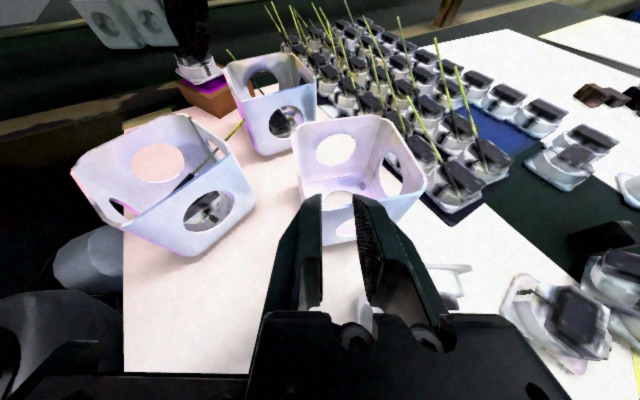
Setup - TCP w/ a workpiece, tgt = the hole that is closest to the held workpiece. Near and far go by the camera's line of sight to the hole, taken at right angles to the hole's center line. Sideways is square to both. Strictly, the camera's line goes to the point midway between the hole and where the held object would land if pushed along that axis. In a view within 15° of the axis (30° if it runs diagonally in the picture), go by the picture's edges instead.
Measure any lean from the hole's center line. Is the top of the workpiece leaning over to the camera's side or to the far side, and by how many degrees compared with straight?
To the camera's side, 3 degrees.

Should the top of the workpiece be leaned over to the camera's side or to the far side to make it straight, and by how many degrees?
To the far side, 3 degrees.

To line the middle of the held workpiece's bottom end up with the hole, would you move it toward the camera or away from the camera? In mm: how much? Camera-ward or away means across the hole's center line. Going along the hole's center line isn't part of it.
Unclear from this view: somewhere between 2 mm toward and 11 mm away. A closer look or another angle would help.

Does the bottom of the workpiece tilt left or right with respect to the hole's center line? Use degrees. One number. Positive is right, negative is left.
-3

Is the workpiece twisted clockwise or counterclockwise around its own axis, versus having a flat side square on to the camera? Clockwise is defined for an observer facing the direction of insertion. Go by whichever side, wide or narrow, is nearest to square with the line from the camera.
counterclockwise

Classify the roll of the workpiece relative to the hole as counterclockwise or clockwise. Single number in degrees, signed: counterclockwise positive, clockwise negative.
-4

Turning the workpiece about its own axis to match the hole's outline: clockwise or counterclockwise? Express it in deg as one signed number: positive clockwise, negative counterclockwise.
-4
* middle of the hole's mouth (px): x=210, y=78
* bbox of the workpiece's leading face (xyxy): [174, 60, 226, 87]
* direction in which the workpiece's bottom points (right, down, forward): [-0.07, 0.50, 0.87]
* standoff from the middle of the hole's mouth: 10 mm
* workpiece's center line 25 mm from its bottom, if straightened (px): x=190, y=51
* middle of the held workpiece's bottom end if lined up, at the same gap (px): x=207, y=71
